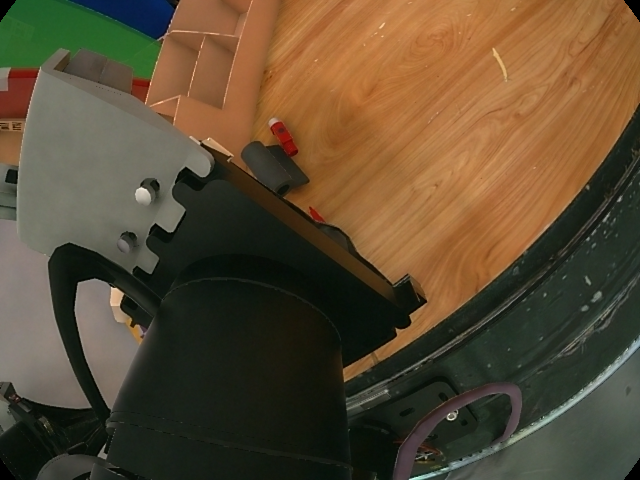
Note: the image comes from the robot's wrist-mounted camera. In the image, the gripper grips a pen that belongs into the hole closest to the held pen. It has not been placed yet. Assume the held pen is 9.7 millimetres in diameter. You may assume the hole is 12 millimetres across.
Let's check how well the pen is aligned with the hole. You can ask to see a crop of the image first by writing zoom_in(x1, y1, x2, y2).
zoom_in(230, 150, 330, 250)
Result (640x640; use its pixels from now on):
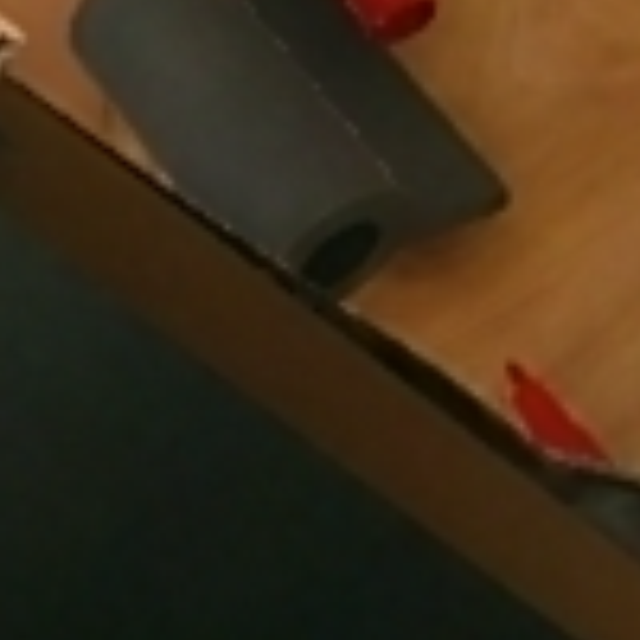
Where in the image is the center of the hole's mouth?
(340, 256)
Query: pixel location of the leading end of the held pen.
(509, 362)
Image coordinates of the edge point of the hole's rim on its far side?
(354, 272)
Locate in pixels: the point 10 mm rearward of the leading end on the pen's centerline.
(548, 422)
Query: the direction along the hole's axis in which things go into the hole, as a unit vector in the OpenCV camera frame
[-0.61, -0.76, 0.22]
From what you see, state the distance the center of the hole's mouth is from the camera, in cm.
20.8 cm
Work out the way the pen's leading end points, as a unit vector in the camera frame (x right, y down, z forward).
[-0.46, -0.76, 0.46]
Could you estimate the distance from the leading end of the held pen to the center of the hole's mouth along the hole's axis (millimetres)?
23.7 mm
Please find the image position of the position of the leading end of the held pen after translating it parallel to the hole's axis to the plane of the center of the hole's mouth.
(393, 221)
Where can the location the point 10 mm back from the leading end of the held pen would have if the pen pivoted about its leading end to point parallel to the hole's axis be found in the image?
(561, 425)
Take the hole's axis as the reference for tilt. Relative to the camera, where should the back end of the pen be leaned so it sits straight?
Away from the camera
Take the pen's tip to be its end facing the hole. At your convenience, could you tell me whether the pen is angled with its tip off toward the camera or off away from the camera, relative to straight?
Away
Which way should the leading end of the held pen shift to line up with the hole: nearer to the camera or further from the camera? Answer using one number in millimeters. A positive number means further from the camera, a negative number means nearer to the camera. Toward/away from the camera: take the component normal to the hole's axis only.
-1.8
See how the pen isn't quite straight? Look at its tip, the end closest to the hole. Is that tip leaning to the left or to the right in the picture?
Right
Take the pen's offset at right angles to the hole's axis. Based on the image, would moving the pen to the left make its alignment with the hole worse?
No
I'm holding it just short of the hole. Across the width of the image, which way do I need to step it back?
To the left.
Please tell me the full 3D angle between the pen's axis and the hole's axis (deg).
16°
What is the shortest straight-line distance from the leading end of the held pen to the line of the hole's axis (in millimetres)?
7.9 mm
